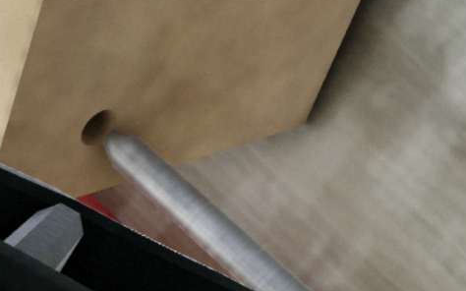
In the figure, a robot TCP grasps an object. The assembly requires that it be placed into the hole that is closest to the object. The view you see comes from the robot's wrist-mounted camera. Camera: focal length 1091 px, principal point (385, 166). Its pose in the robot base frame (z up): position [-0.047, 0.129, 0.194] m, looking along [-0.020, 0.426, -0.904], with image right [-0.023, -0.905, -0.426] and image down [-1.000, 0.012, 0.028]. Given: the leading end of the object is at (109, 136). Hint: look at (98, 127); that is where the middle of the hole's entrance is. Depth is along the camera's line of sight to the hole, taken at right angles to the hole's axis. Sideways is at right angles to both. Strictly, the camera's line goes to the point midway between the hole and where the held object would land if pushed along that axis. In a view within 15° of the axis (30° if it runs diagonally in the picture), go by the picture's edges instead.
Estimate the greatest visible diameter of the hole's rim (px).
45
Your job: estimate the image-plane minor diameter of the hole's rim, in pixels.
24
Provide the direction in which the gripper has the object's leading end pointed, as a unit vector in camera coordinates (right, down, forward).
[-0.74, -0.61, 0.28]
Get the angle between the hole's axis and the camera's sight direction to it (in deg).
58
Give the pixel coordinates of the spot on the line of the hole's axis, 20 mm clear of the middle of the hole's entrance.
(189, 206)
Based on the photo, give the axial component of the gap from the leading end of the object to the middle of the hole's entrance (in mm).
0.4
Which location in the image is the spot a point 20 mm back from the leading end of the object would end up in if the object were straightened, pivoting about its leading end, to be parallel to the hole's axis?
(198, 214)
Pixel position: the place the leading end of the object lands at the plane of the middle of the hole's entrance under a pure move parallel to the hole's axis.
(107, 135)
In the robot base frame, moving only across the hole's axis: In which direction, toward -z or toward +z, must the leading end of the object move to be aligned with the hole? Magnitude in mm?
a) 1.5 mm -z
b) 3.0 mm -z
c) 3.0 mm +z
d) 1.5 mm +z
c
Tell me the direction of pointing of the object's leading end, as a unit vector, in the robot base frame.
[0.62, 0.78, 0.05]
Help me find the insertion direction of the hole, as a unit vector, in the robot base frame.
[0.59, 0.81, 0.00]
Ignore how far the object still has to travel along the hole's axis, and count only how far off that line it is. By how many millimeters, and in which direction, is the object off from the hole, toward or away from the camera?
3.3 mm away from the camera
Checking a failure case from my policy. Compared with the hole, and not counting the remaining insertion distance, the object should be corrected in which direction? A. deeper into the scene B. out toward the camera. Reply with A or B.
B
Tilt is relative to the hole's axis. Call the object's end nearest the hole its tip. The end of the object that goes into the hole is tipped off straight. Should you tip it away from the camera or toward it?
away
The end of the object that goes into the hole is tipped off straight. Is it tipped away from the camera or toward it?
toward
